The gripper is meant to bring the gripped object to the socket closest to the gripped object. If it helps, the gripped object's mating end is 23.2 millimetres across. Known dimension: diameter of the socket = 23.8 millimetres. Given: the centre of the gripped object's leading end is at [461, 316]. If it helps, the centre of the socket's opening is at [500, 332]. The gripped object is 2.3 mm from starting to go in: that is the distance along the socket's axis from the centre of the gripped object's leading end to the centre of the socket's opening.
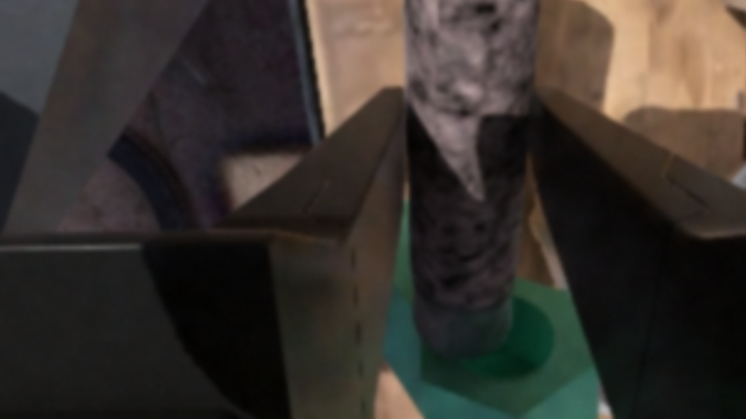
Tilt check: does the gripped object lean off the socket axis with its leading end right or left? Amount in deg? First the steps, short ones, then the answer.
Leading end at [461, 316]
50 mm back along its center line: [466, 130]
If it were straight, that would be at [442, 115]
The difference has a component of 23.0 px right
At about 5.08 px/mm, that's 23.0 / 5.08 = 4.5 mm
Its back end leans asin(4.5 / 50) = 5° that way, so its leading end points left
Final answer: Left, 5 degrees
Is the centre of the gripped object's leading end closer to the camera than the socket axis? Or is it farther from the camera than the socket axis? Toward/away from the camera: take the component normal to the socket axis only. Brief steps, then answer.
Leading end at [461, 316], socket at [500, 332]
Gap along the axis ≈ 2.3 mm
Pushed straight in, it lands at [462, 324]
Its miss has a component of 10.1 px farther from the camera
Scale that way ≈ 3.47 px/mm
Offset = 10.1 / 3.47 = 2.9 mm
Final answer: Farther
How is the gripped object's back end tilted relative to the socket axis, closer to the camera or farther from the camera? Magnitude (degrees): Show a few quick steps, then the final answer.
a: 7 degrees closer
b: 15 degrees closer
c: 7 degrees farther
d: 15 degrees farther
Leading end at [461, 316]
50 mm back along its center line: [466, 130]
If it were straight, that would be at [442, 115]
The difference has a component of 13.9 px closer to the camera
At about 2.21 px/mm, that's 13.9 / 2.21 = 6.3 mm
Its back end leans asin(6.3 / 50) = 7° that way, so its leading end points farther from the camera
Final answer: a
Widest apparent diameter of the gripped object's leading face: 100 px
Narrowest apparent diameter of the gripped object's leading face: 85 px
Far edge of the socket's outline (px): [495, 294]
